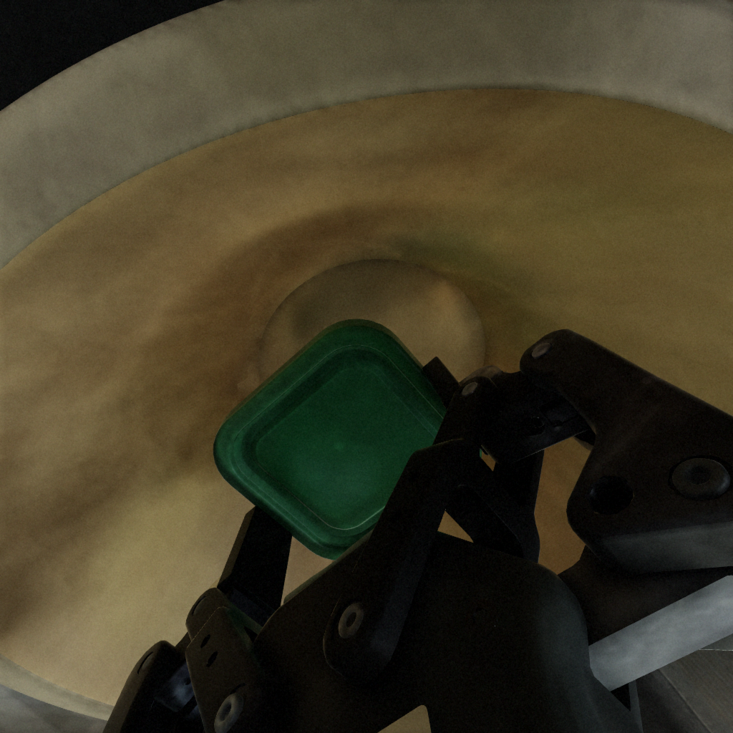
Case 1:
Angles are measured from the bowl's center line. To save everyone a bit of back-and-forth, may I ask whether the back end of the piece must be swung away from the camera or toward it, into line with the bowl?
Away
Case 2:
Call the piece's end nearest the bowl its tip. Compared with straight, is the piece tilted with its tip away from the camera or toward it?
It's tilted with its tip away from the camera.
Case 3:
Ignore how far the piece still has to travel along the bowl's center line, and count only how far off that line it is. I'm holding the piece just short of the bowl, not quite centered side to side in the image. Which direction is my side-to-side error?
Leftward.
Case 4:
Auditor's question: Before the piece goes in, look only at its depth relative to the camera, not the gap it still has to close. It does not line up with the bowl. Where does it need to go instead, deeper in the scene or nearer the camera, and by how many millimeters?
Deeper in the scene, 30 mm
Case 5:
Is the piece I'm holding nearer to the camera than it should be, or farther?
It's nearer than it should be.
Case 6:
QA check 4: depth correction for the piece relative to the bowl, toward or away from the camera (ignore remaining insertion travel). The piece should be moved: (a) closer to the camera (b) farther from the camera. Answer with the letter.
b
